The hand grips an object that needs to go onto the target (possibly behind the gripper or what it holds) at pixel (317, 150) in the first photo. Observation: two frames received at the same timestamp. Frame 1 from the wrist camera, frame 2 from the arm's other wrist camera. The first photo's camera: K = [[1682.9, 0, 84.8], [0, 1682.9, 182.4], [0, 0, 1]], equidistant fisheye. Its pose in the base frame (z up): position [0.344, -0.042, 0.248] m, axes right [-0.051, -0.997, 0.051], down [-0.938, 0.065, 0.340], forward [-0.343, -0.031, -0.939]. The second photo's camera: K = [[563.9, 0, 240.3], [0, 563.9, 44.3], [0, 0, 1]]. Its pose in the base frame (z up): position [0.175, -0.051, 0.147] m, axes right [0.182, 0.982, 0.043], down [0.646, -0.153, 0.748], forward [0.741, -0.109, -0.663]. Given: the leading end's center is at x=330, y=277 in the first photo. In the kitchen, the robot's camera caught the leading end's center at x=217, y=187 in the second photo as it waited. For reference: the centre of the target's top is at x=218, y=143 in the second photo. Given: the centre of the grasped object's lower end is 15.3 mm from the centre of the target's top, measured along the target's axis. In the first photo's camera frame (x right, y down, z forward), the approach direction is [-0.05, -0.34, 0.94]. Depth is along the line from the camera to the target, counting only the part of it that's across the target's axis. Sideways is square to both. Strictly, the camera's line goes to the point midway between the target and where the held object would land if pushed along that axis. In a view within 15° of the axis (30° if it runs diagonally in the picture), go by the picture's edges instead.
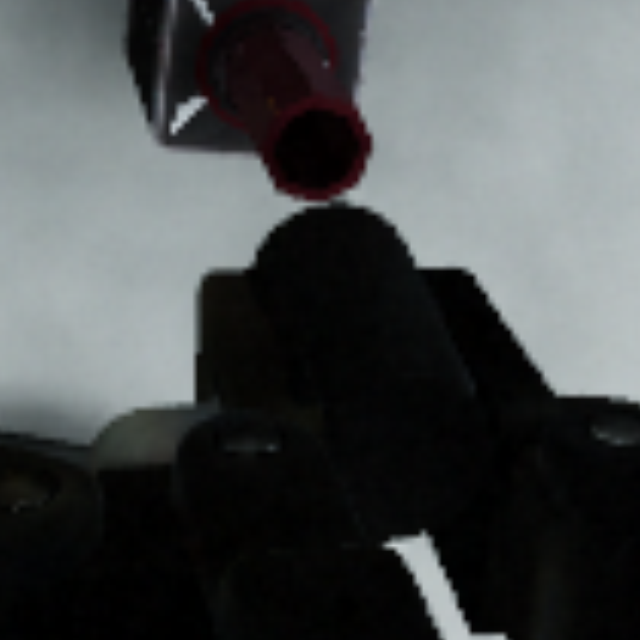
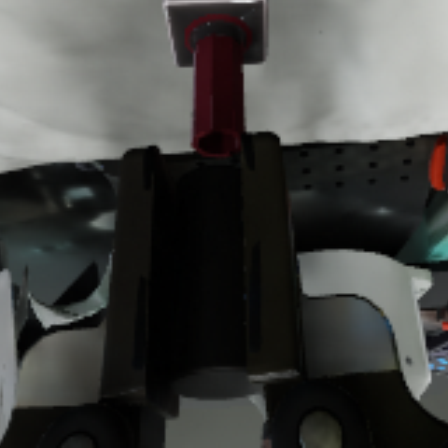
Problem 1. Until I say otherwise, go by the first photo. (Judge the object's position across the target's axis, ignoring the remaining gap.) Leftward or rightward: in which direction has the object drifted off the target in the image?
Leftward
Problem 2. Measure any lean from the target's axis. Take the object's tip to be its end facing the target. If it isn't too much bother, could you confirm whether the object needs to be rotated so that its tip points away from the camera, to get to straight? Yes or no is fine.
Yes
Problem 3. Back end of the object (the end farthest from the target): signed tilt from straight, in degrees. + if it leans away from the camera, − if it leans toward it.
3°
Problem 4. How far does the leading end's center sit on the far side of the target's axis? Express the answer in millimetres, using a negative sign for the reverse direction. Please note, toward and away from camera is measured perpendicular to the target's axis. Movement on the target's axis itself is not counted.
+6.9
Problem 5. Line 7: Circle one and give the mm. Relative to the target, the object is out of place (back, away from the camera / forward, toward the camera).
Back, away from the camera, 6.9 mm
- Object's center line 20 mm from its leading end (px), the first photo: x=367, y=375
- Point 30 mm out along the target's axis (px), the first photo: x=375, y=255
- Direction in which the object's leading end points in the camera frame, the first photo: [-0.04, -0.40, 0.92]
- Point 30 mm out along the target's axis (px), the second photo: x=220, y=278
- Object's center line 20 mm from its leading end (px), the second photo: x=219, y=289
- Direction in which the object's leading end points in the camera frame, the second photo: [-0.04, -0.70, 0.71]
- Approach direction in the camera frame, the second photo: [-0.04, -0.75, 0.66]
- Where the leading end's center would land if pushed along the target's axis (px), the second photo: x=216, y=123
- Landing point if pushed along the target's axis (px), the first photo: x=304, y=222
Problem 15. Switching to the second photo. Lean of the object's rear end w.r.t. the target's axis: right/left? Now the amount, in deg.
0 degrees
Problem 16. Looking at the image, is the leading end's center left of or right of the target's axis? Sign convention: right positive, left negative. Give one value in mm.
-0.3
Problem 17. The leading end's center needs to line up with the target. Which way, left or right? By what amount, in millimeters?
0.3 mm right
